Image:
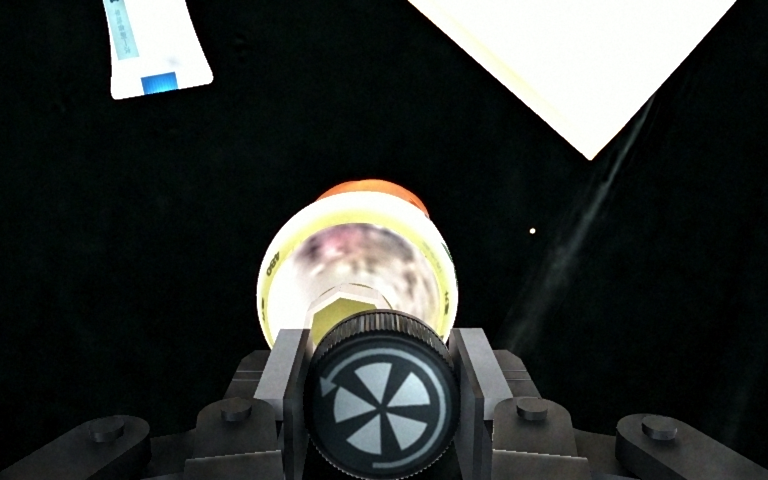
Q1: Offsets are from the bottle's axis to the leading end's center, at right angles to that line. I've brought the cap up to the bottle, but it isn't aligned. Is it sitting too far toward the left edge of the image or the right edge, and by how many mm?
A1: The right edge, 8.5 mm
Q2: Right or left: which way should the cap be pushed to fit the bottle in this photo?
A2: It should be pushed to the left.
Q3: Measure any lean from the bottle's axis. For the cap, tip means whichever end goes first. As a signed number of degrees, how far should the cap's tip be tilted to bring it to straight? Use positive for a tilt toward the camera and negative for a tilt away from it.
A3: -2°
